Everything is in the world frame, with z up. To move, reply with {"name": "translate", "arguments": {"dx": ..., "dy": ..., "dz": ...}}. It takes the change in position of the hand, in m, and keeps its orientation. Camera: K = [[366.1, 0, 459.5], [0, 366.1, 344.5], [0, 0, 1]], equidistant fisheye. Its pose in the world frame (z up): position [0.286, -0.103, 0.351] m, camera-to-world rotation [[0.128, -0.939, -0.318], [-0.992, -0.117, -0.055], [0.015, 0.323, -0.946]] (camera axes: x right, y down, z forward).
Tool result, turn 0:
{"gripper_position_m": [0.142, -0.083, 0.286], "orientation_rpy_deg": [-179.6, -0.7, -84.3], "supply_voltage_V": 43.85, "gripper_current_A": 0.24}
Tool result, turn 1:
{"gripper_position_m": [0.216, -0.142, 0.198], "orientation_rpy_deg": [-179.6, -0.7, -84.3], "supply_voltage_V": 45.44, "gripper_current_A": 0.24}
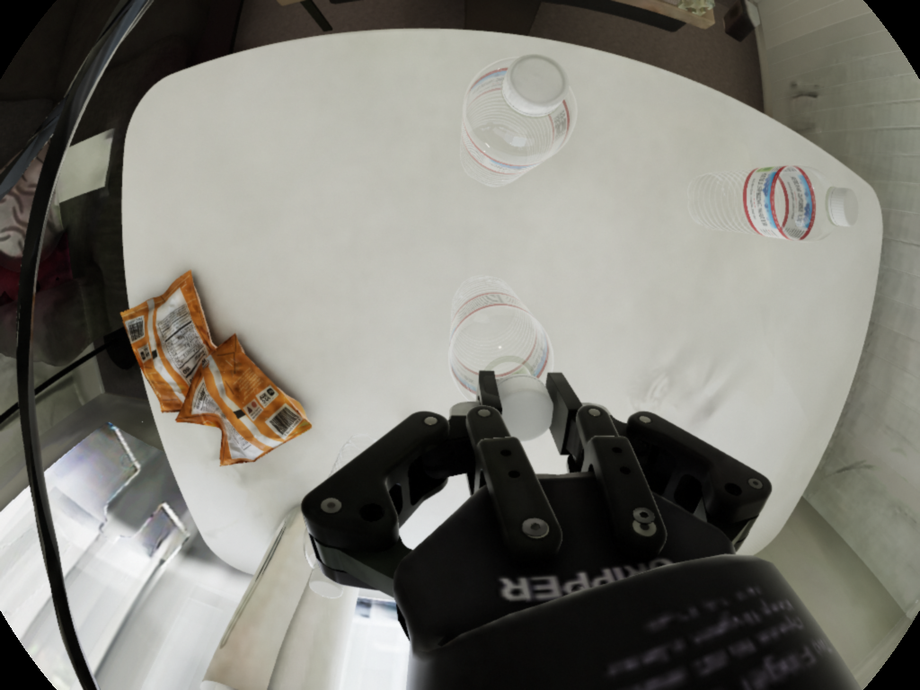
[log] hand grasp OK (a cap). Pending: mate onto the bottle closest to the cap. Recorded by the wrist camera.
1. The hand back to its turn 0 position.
{"name": "translate", "arguments": {"dx": -0.074, "dy": 0.059, "dz": 0.088}}

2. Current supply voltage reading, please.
45.44 V

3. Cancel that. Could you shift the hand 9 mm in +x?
{"name": "translate", "arguments": {"dx": 0.009, "dy": 0.000, "dz": 0.000}}
